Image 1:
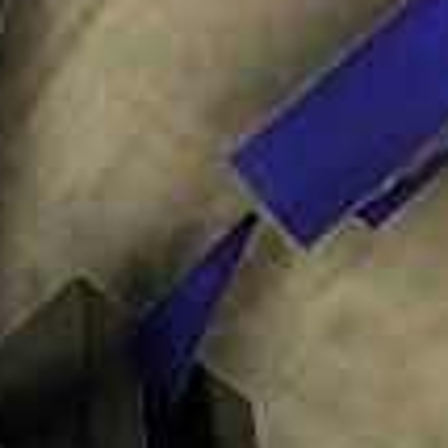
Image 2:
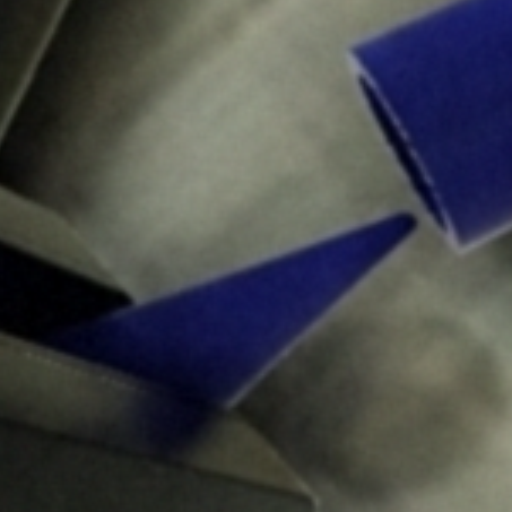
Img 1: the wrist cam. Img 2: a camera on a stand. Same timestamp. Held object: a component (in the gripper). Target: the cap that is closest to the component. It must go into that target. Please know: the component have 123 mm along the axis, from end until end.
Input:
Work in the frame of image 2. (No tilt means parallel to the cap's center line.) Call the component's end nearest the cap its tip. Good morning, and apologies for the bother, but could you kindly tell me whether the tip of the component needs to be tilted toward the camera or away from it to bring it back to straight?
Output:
Toward
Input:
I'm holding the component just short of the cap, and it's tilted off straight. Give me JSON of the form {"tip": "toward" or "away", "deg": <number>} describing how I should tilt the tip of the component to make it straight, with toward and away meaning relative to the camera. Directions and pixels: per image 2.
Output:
{"tip": "toward", "deg": 12}
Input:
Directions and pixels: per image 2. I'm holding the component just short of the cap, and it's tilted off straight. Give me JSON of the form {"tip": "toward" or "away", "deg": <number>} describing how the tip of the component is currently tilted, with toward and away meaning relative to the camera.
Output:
{"tip": "away", "deg": 12}
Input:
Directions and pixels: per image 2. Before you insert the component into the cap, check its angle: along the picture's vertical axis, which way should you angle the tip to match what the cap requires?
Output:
Down
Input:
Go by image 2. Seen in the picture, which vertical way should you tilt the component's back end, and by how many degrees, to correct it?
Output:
Up, 5°
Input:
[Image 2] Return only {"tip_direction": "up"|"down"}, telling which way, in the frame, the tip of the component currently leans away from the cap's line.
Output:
{"tip_direction": "up"}
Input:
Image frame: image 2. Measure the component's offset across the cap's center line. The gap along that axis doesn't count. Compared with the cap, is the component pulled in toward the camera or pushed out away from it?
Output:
Pushed out
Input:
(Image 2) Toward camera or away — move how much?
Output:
2 mm toward the camera.
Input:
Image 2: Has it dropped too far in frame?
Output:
Yes
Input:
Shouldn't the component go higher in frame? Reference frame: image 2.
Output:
Yes
